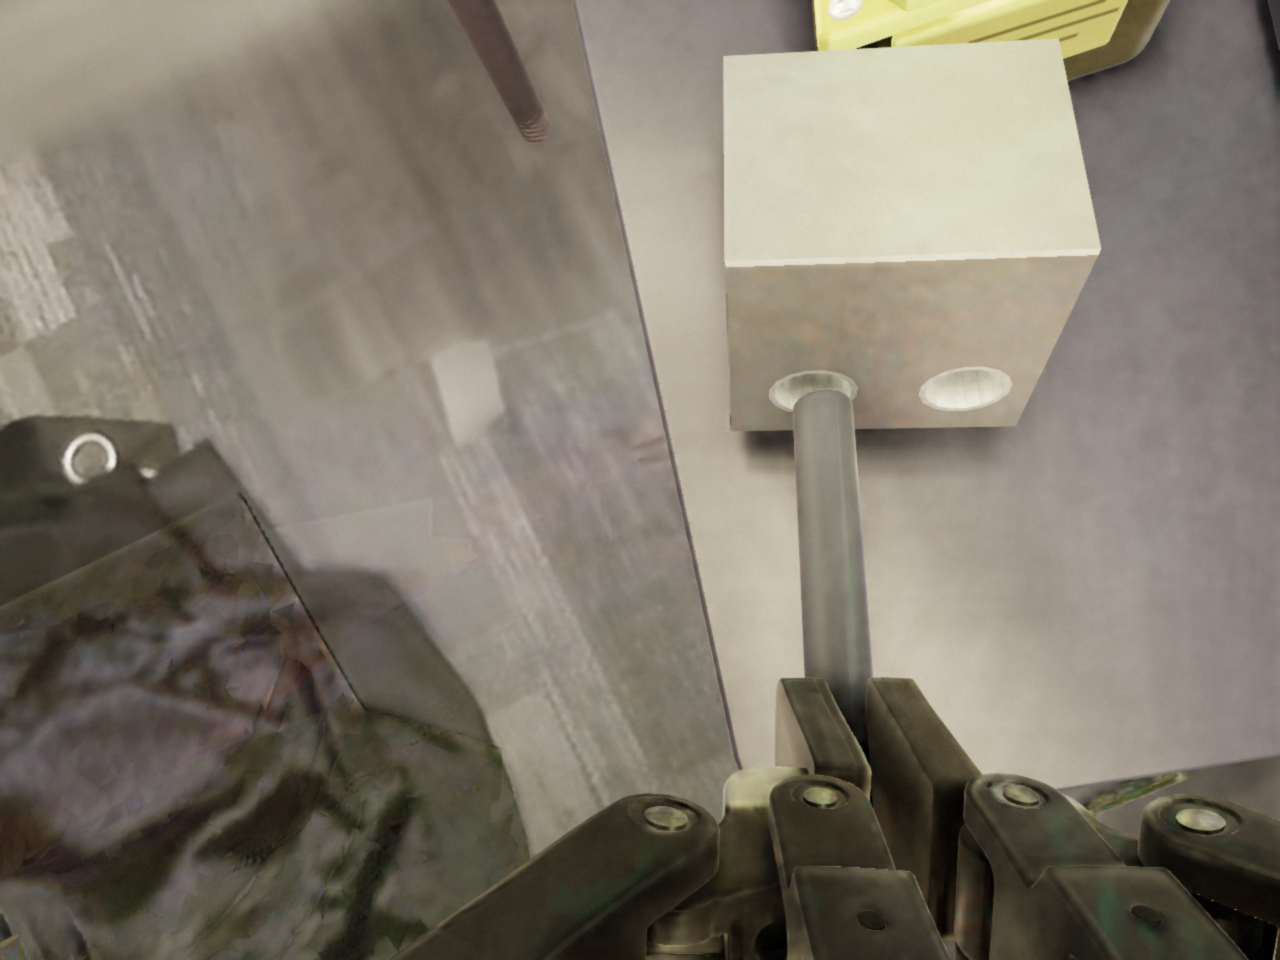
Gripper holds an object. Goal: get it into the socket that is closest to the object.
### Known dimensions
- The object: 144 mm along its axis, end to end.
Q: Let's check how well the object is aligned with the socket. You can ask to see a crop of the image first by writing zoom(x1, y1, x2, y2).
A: zoom(690, 340, 930, 580)
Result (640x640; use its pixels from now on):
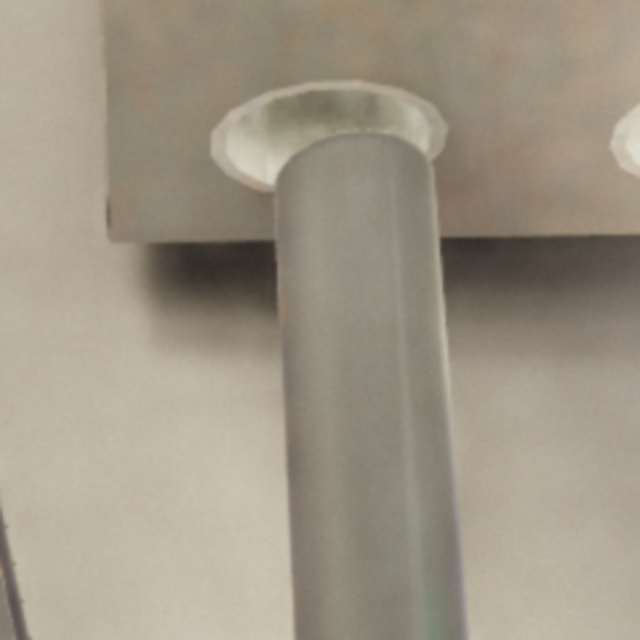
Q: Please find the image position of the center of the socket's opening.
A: (327, 141)
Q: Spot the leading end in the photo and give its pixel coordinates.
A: (353, 158)
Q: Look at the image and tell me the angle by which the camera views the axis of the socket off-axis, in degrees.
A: 60 deg
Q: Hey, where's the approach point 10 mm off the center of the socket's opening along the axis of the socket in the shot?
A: (333, 265)
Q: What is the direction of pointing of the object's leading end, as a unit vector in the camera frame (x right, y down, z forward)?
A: [0.02, -0.89, 0.45]
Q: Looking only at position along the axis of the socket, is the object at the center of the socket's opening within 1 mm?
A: Yes
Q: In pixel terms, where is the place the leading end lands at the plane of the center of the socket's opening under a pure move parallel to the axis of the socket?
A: (353, 151)
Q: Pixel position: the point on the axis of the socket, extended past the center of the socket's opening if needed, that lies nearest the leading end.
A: (328, 148)
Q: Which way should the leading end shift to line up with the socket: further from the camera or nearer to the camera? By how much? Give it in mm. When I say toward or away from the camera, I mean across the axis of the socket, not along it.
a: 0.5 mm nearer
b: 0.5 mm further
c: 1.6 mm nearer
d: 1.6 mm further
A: c
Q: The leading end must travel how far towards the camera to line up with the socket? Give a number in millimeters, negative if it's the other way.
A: 1.6
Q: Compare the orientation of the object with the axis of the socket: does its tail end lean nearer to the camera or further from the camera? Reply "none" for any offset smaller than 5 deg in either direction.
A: none
